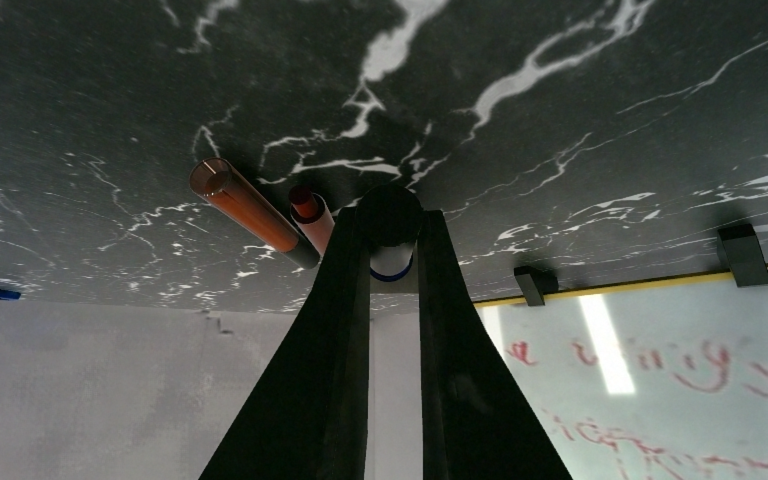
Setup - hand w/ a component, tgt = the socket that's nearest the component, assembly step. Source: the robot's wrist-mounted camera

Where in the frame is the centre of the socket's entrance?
(388, 256)
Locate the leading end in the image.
(388, 254)
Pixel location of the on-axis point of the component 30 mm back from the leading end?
(389, 227)
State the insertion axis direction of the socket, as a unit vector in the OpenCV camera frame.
[0.00, 0.11, 0.99]
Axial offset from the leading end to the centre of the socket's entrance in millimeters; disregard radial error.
Can't tell exactly when looking along the axis: probably 7 to 21 mm. A look from the side would settle it.
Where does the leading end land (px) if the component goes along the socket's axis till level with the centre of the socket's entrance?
(387, 257)
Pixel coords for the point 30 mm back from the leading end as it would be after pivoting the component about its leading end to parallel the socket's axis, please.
(389, 247)
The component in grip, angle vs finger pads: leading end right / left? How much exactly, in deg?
Left, 2°
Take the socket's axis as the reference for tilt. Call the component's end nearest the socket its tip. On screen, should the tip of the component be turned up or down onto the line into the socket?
up
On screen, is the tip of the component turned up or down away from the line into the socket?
down
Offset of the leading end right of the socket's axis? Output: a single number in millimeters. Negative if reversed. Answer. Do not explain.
-0.1
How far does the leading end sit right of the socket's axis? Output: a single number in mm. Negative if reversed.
-0.1
